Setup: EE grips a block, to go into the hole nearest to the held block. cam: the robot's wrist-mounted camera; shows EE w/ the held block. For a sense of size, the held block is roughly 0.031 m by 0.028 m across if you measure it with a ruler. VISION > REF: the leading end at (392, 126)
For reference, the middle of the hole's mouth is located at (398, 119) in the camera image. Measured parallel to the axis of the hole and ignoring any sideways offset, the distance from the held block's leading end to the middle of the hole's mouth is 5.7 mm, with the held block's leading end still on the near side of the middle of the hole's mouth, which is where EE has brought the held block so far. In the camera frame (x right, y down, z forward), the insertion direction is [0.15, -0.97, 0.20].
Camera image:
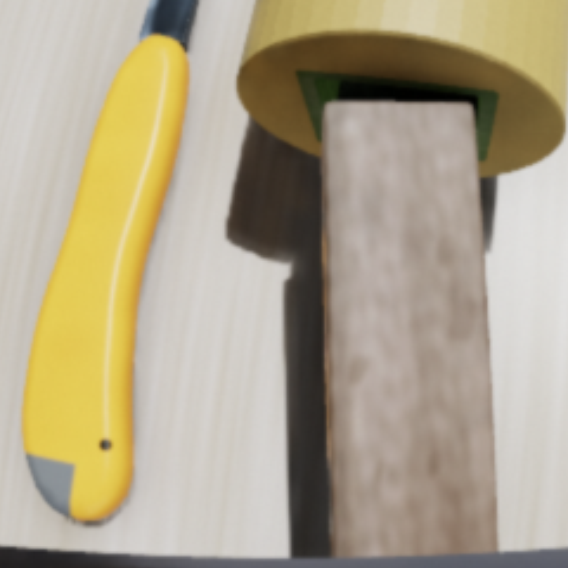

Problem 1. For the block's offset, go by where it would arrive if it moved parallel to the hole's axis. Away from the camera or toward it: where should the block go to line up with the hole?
Away from it
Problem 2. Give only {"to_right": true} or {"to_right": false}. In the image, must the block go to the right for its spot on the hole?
{"to_right": true}
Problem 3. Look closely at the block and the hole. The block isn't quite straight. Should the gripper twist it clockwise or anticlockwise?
anticlockwise
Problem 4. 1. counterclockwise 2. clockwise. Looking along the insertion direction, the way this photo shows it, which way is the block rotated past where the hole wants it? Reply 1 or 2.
2
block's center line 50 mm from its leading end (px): (402, 354)
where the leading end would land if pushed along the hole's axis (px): (396, 103)
